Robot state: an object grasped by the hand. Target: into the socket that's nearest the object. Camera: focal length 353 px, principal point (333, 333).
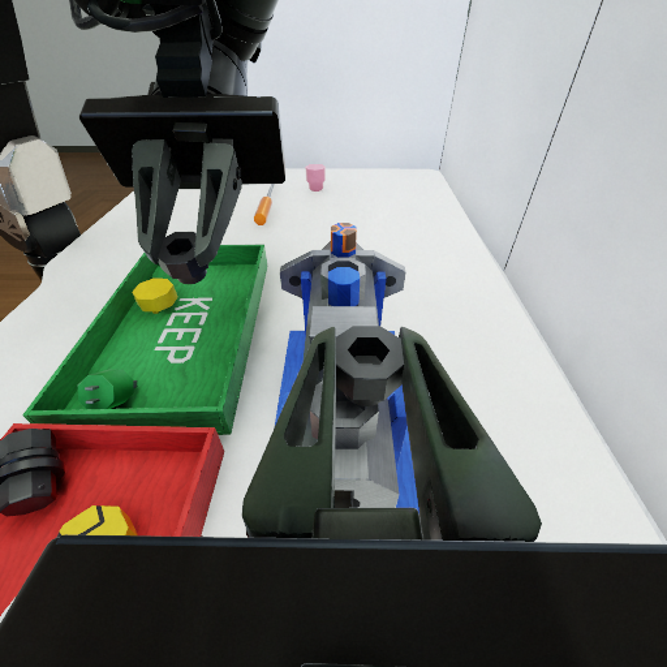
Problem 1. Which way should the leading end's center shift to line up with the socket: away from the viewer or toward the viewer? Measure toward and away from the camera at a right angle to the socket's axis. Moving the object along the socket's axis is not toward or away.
Toward

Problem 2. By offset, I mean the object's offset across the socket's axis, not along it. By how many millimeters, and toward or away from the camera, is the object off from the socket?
1.9 mm away from the camera.

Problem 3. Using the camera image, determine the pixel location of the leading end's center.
(365, 388)

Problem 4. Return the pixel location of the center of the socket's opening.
(344, 399)

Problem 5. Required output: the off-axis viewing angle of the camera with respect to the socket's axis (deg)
37.3°

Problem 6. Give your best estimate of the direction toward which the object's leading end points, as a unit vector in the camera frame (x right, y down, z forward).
[0.00, 0.72, 0.69]

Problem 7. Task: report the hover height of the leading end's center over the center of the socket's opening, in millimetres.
5.0 mm

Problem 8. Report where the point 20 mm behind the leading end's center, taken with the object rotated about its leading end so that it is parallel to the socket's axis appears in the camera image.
(368, 351)

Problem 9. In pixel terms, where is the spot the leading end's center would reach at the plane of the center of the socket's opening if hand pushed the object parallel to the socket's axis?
(364, 396)

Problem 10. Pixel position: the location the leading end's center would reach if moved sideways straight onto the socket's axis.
(344, 390)
